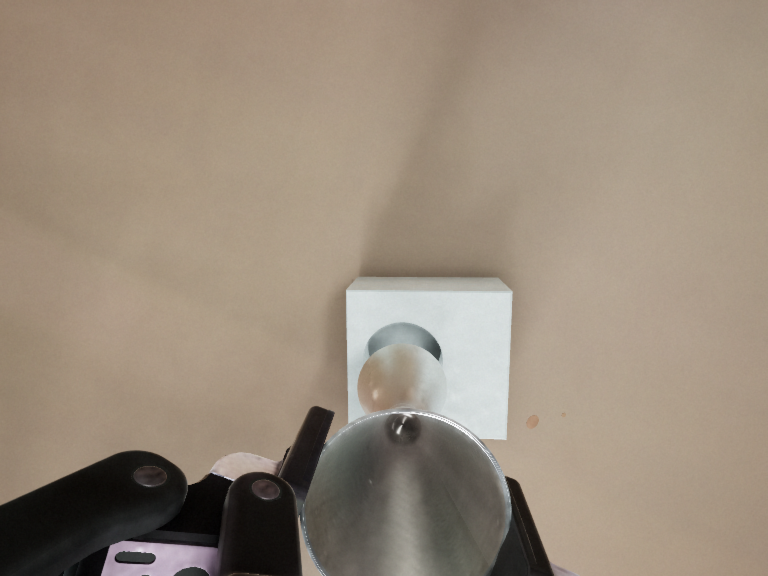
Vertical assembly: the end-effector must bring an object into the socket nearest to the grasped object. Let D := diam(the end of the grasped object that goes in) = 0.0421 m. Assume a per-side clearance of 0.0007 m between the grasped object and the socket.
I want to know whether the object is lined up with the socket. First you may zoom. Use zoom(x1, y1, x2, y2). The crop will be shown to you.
zoom(160, 166, 570, 576)
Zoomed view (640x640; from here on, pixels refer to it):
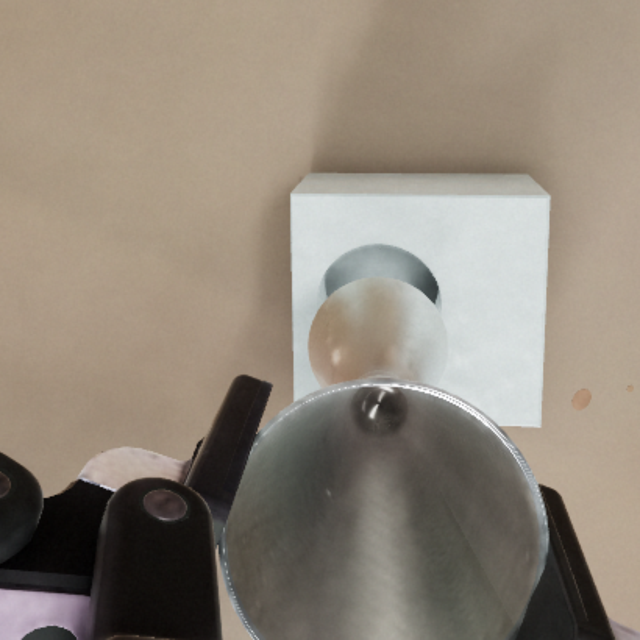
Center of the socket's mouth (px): (378, 304)
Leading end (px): (378, 346)
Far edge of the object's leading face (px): (369, 415)
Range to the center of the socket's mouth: 26.1 cm
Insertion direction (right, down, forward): [0.08, -0.17, 0.98]
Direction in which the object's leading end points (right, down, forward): [0.03, -0.03, 1.00]
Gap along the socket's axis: 35 mm
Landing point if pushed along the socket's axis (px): (382, 308)
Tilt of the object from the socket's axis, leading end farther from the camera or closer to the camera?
Farther
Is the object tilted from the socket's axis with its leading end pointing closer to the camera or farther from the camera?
Farther
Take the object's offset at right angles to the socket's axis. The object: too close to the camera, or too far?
Too far
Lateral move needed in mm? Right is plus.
-1 mm
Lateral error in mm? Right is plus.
1 mm
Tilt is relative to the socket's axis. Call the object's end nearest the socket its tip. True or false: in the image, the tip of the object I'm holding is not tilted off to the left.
False
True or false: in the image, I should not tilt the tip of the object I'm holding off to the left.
True
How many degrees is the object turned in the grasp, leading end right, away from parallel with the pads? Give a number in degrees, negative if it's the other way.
+2
